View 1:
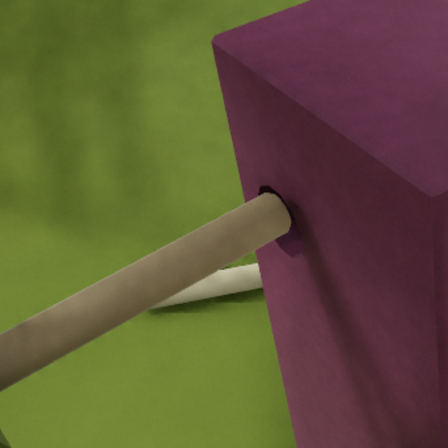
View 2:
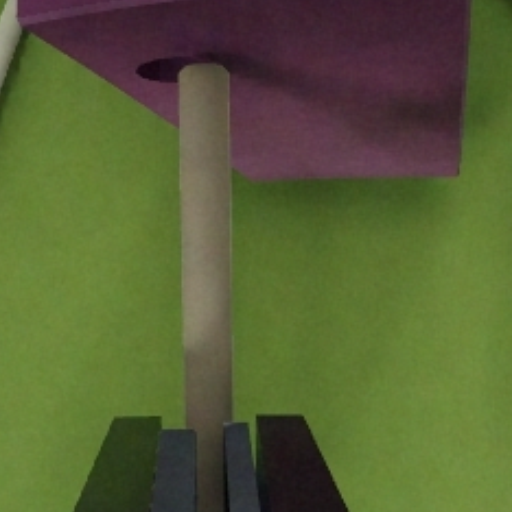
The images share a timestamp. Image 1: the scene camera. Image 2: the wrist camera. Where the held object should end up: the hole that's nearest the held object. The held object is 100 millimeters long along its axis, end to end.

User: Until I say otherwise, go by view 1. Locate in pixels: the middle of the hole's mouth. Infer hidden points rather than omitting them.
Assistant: [280, 222]
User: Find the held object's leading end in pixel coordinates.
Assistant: [281, 209]
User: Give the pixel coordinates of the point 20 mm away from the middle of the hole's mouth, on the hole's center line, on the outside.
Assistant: [91, 314]
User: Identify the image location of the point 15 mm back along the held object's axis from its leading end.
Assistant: [137, 288]
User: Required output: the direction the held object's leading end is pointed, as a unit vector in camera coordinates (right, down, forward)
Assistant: [0.78, -0.50, 0.38]
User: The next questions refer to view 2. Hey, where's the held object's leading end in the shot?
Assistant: [203, 67]
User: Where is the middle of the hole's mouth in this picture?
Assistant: [181, 70]
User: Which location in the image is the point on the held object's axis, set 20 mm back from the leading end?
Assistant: [207, 297]
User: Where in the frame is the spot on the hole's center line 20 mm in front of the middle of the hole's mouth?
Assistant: [185, 286]
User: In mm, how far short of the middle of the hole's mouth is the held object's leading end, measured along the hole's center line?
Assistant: 1.2 mm
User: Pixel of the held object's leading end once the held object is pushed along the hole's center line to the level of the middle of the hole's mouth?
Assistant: [203, 54]
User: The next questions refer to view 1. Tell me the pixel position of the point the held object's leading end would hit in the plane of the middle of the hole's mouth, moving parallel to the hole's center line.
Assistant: [292, 204]
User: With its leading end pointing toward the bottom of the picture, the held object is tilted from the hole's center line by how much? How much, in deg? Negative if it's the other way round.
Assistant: -3
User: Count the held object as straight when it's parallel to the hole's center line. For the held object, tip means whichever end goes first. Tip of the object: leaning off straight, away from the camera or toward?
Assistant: Toward
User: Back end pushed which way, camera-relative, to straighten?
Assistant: Toward the camera.
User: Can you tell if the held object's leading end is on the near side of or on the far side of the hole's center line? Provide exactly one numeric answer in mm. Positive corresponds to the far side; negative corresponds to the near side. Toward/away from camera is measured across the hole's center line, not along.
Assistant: -5.0
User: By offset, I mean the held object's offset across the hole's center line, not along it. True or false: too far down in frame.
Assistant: False
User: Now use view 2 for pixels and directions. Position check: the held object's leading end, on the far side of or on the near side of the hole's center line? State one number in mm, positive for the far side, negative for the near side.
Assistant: -4.7
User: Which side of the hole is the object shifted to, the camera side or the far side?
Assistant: The camera side, 4.7 mm.
